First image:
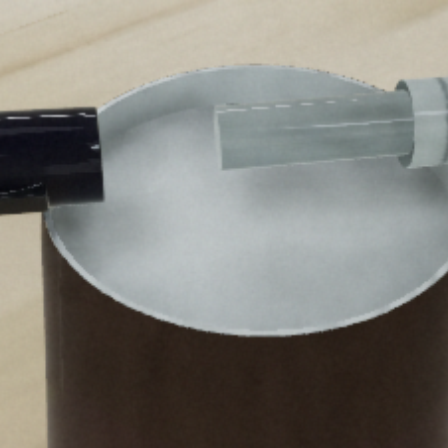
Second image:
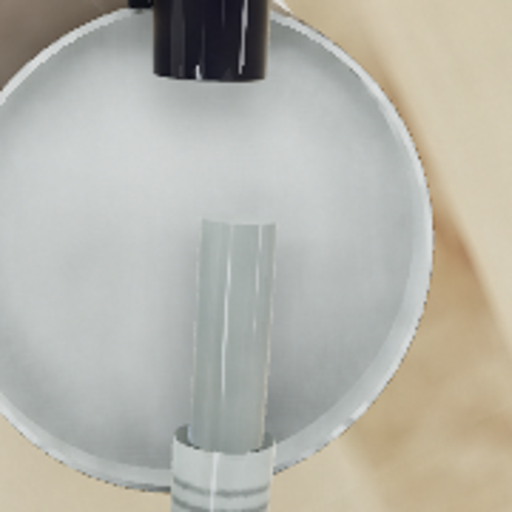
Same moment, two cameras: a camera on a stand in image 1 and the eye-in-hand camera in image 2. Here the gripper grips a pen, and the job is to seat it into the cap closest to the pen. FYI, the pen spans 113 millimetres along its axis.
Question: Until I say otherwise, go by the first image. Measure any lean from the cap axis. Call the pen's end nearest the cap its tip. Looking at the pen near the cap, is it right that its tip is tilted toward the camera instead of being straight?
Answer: No
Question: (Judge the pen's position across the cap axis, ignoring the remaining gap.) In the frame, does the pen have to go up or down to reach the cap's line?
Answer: It has to go down in the frame.
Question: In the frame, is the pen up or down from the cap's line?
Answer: It's up from the line in the frame.
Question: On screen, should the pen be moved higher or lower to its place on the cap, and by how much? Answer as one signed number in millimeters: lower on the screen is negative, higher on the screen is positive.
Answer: -1.1 mm
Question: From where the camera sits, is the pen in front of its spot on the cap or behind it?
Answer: behind
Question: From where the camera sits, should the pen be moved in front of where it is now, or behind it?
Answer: in front
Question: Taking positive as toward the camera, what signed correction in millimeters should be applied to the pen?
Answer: +4.5 mm
